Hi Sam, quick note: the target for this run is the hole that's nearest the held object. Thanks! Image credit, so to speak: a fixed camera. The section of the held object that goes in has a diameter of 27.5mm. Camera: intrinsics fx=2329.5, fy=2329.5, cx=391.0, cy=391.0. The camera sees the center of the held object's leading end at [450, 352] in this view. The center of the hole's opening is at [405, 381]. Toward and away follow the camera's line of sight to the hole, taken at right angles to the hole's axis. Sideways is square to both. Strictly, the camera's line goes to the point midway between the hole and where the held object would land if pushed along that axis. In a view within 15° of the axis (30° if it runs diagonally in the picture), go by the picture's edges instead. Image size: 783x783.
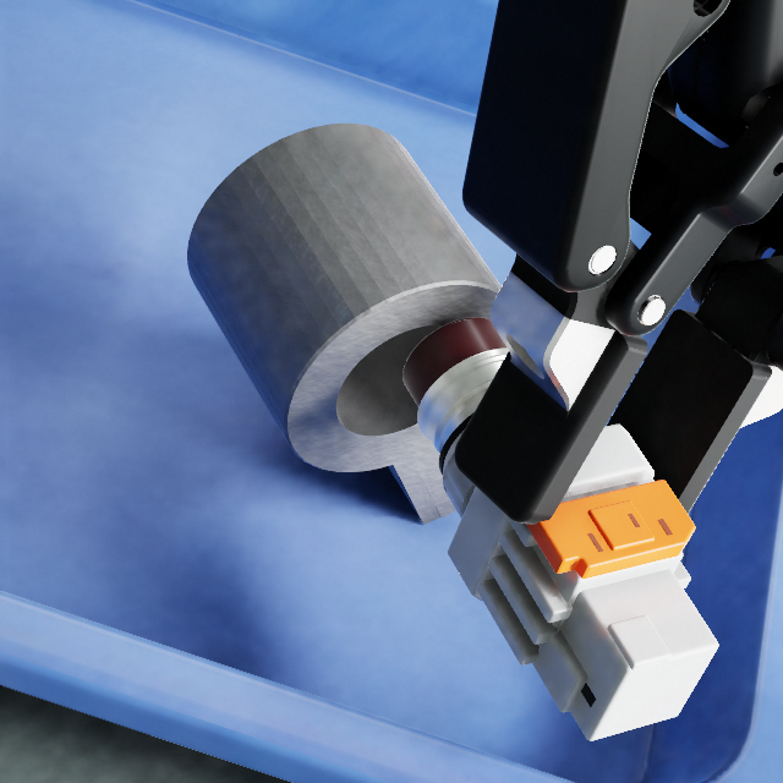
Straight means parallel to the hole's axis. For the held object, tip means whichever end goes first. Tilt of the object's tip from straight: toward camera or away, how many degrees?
Toward, 2°

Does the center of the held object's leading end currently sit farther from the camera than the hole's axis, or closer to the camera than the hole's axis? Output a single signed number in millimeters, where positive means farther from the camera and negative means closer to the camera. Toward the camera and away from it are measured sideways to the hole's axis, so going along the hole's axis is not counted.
-2

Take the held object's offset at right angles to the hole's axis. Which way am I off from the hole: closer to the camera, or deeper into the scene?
Closer to the camera.

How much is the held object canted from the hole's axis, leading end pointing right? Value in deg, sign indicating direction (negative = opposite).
1
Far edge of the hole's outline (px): [429, 416]
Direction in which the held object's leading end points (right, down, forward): [-0.43, -0.73, 0.54]
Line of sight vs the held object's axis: 58°
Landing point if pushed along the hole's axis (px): [446, 346]
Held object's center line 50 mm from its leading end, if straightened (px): [579, 547]
